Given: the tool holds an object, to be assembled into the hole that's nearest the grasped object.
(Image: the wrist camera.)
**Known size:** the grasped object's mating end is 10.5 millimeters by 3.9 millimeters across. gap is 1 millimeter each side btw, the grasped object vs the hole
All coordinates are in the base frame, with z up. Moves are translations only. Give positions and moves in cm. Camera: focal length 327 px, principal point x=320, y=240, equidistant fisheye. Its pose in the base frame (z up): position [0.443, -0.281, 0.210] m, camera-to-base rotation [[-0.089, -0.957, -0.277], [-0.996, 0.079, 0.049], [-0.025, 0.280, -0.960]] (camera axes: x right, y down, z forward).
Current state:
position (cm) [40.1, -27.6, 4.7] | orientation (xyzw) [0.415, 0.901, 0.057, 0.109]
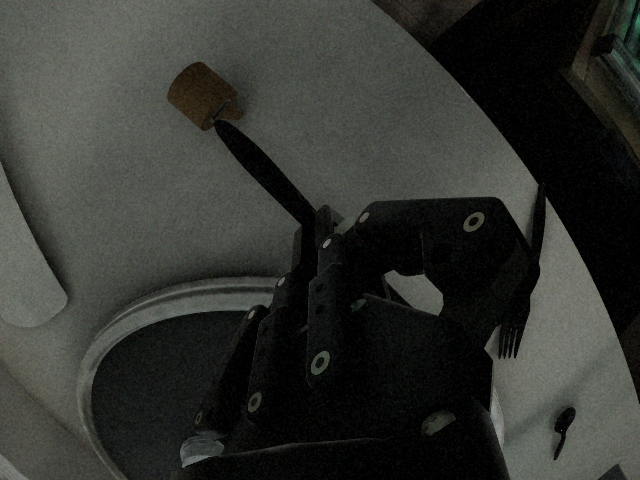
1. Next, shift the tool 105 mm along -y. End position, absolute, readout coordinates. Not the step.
[40.1, -38.1, 4.7]
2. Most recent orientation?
[0.415, 0.901, 0.057, 0.109]
